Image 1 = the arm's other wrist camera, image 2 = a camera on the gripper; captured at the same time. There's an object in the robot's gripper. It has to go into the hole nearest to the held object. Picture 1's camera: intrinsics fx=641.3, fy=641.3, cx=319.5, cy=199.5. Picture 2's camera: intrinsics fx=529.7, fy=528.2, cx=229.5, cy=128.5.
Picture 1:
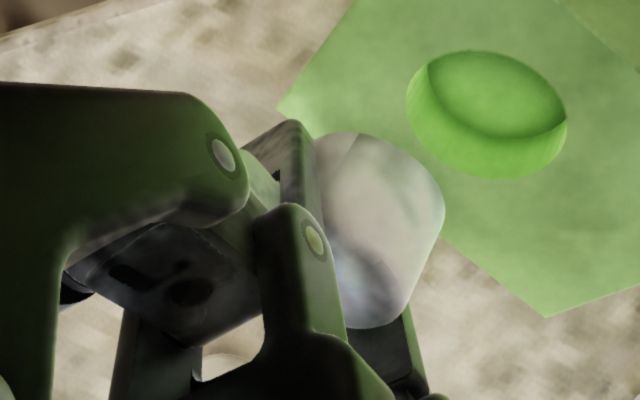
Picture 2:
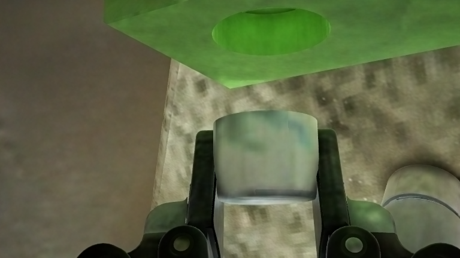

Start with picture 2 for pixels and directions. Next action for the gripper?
Move the object 3 mm right and 16 mm closer to the camera. Then guide it straight in.
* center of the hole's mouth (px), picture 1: [482, 119]
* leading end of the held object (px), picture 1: [369, 193]
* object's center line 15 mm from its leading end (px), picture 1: [338, 248]
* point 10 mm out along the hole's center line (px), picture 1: [467, 151]
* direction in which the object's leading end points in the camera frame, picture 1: [0.43, -0.69, 0.59]
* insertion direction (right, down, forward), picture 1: [0.43, -0.69, 0.58]
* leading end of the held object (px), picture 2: [264, 124]
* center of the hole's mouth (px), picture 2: [270, 33]
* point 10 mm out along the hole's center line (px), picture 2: [272, 68]
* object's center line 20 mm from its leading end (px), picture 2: [266, 191]
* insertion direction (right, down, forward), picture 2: [-0.02, -0.97, 0.23]
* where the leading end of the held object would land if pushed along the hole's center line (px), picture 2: [262, 55]
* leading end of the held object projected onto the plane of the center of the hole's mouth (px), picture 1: [408, 124]
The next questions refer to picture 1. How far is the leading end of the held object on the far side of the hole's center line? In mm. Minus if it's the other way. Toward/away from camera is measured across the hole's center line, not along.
+10
